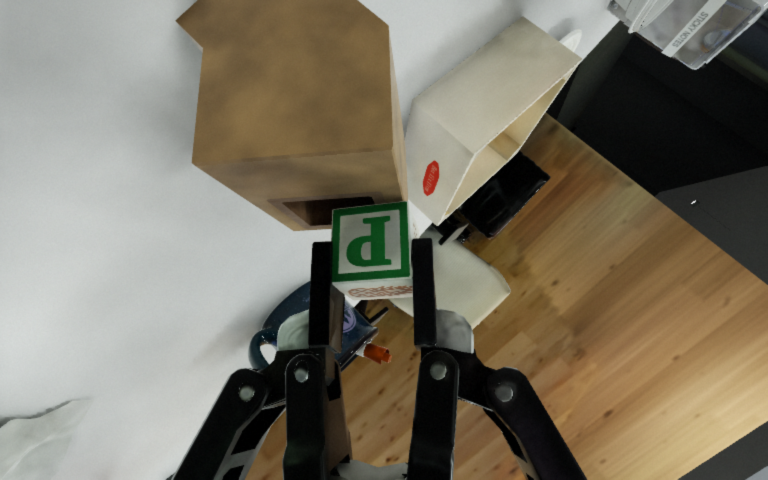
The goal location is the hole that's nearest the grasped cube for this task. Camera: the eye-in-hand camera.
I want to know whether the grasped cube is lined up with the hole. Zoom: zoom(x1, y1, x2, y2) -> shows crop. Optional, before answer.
zoom(250, 120, 520, 390)
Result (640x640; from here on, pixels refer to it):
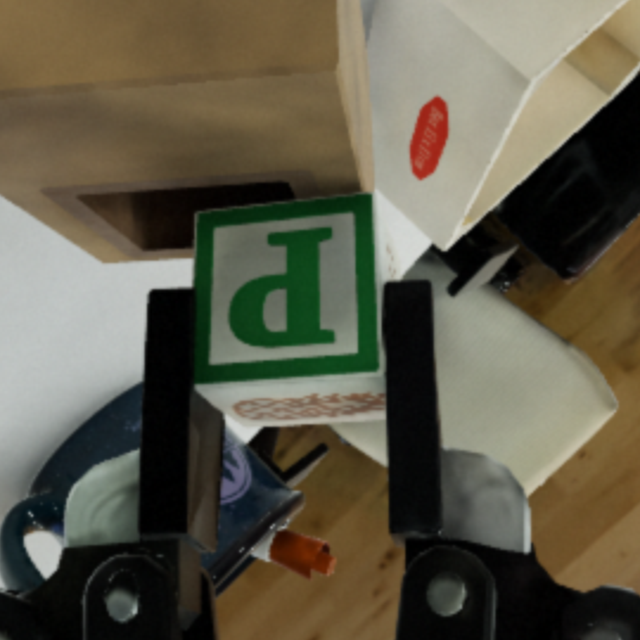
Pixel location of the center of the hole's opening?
(206, 220)
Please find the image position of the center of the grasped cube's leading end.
(304, 237)
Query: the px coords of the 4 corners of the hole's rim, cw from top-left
(73, 195), (287, 180), (315, 240), (143, 251)
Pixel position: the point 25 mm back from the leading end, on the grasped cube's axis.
(305, 378)
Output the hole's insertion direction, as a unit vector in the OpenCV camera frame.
[-0.03, -0.97, 0.22]
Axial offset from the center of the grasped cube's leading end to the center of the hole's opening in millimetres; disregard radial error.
2.7 mm
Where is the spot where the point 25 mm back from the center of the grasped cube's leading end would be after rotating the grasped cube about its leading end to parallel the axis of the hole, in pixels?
(308, 382)
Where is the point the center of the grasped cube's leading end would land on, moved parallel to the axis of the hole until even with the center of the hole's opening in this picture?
(304, 221)
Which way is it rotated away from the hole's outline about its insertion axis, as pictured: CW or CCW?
CCW
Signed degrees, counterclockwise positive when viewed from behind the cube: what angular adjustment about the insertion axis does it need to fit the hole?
-6
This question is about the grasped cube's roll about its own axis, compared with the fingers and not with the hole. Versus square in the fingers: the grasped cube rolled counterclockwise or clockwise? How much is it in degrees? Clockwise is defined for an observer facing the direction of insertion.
Counterclockwise, 5 degrees
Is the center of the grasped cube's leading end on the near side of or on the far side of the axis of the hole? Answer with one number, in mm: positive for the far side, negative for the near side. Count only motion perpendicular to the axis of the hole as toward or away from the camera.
+1.3
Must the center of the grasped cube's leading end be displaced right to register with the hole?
No
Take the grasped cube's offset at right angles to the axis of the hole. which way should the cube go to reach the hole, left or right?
left
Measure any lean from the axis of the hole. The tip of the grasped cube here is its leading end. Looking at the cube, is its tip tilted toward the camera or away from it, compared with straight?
away
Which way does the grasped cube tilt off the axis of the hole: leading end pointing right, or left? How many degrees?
Right, 1 degree
